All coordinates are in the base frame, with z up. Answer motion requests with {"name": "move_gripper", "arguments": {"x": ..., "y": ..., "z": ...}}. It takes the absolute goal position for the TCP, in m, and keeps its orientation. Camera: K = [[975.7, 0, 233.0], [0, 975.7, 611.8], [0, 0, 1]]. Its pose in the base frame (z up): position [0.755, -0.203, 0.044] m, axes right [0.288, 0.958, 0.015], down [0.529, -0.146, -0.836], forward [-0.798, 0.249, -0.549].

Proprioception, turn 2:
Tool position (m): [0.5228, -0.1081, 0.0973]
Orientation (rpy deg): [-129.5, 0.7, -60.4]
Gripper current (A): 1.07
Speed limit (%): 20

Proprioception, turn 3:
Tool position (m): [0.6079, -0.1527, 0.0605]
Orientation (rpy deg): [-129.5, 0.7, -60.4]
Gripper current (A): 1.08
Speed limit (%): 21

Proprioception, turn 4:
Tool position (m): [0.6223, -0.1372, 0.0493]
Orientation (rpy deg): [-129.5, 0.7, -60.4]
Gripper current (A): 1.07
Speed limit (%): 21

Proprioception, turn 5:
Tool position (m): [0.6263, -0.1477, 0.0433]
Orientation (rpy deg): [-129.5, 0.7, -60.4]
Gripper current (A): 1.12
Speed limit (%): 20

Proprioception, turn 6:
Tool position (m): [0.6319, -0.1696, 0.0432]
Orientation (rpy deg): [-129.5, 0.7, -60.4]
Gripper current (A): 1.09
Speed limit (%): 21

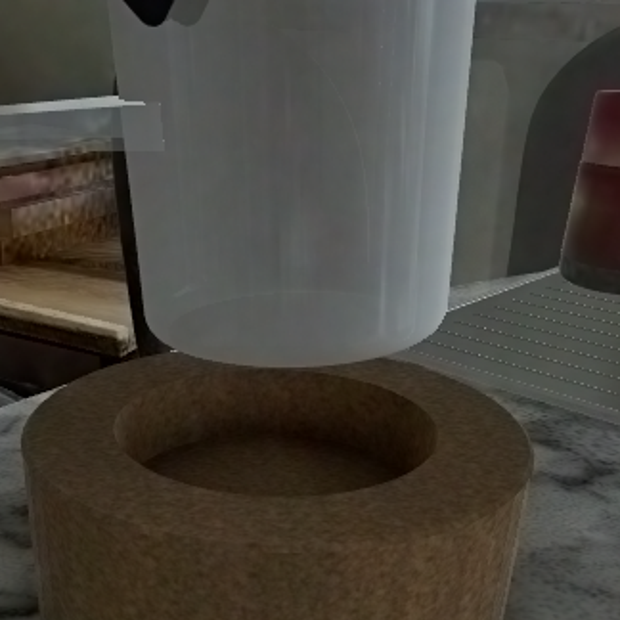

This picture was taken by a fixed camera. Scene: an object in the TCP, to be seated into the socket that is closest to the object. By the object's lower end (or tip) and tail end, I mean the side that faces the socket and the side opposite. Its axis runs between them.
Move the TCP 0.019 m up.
{"name": "move_gripper", "arguments": {"x": 0.6319, "y": -0.1696, "z": 0.0622}}
